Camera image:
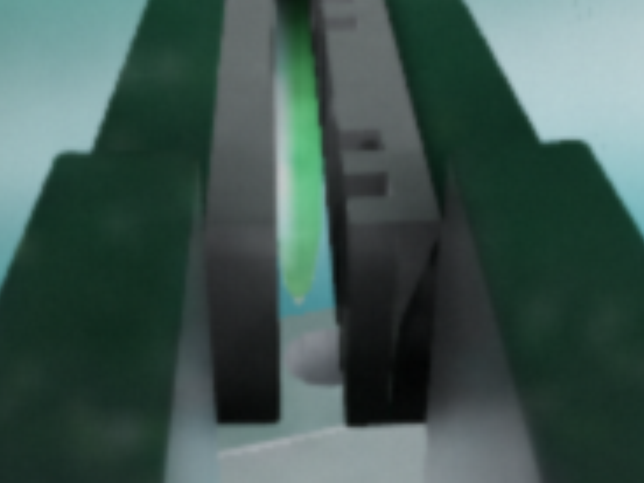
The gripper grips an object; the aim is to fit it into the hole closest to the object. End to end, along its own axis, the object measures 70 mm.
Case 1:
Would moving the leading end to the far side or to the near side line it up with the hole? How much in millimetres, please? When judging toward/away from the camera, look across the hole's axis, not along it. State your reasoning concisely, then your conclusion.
Leading end at [298, 306], hole at [329, 357]
Gap along the axis ≈ 5.7 mm
Pushed straight in, it lands at [300, 348]
Its miss has a component of 9.8 px to the far side
Scale that way ≈ 6.02 px/mm
Offset = 9.8 / 6.02 = 1.6 mm
Answer: near side, 1.6 mm
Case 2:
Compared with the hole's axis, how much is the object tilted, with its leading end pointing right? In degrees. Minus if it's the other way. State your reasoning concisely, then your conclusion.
Leading end at [298, 306]
30 mm back along its center line: [295, 41]
If it were straight, that would be at [289, 42]
The difference has a component of 6.3 px right
At about 11.08 px/mm, that's 6.3 / 11.08 = 0.6 mm
Its rear end leans asin(0.6 / 30) = 1° that way, so its leading end points left
Answer: -1
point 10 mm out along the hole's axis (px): [328, 281]
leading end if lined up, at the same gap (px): [328, 315]
